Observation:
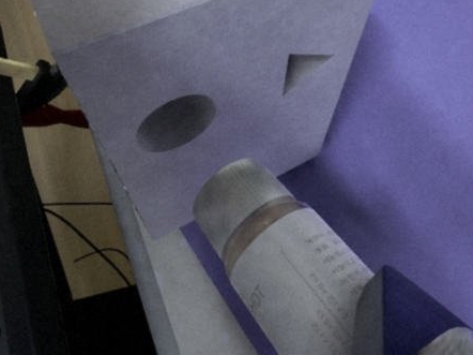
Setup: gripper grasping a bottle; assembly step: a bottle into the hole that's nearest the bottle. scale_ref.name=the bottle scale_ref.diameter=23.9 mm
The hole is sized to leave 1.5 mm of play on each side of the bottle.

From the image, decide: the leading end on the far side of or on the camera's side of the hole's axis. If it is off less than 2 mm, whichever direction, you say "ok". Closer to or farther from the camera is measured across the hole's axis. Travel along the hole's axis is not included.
camera's side

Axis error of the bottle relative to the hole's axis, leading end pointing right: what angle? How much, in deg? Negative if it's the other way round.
-8

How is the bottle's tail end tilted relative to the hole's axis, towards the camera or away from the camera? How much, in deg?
towards, 9 deg

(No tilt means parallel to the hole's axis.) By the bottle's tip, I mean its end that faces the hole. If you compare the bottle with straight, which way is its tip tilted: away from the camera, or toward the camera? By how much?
Away from the camera, 9 degrees
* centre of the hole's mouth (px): (177, 124)
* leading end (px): (228, 189)
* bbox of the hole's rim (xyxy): [135, 94, 216, 152]
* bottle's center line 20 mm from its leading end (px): (279, 253)
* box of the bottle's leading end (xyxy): [191, 156, 262, 221]
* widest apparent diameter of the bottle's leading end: 87 px
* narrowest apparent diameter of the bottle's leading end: 42 px
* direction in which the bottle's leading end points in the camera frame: [-0.58, -0.56, 0.59]
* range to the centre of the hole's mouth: 13.2 cm
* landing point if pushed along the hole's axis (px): (176, 97)
